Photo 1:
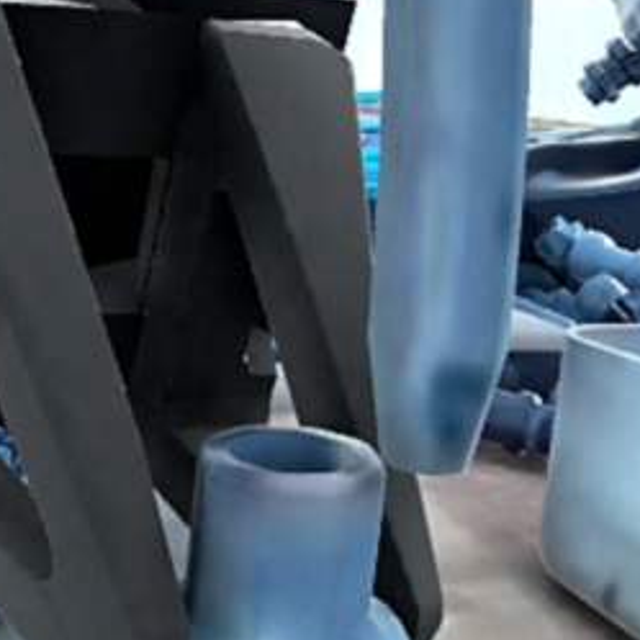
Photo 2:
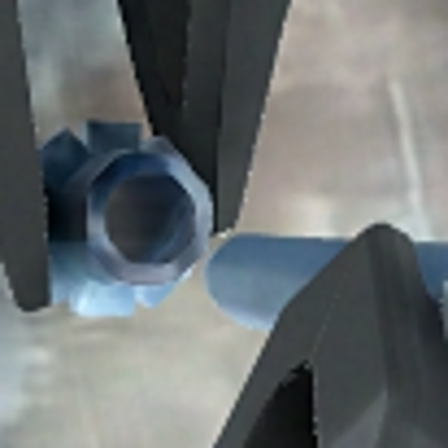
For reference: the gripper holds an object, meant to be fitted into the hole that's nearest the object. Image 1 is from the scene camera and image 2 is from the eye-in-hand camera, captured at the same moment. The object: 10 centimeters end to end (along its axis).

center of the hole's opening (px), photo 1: (291,452)
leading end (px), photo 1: (425,460)
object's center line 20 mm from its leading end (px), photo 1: (450,189)
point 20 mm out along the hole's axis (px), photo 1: (309,196)
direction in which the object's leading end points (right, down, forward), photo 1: [-0.03, 0.98, 0.18]
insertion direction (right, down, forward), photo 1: [-0.03, 0.99, 0.16]
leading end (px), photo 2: (230,275)
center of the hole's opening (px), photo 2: (150,218)
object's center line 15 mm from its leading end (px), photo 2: (276,280)
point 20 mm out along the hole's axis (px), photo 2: (206,217)
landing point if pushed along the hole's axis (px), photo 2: (226,274)
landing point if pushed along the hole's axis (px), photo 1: (422,477)

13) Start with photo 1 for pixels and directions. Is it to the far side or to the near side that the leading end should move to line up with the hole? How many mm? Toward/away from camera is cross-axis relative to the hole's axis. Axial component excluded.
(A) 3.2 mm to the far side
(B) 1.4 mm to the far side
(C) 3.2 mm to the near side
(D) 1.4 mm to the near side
A

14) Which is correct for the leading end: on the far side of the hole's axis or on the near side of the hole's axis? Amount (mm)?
near side, 3.2 mm

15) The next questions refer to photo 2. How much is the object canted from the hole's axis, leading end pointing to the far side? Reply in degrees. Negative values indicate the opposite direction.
0
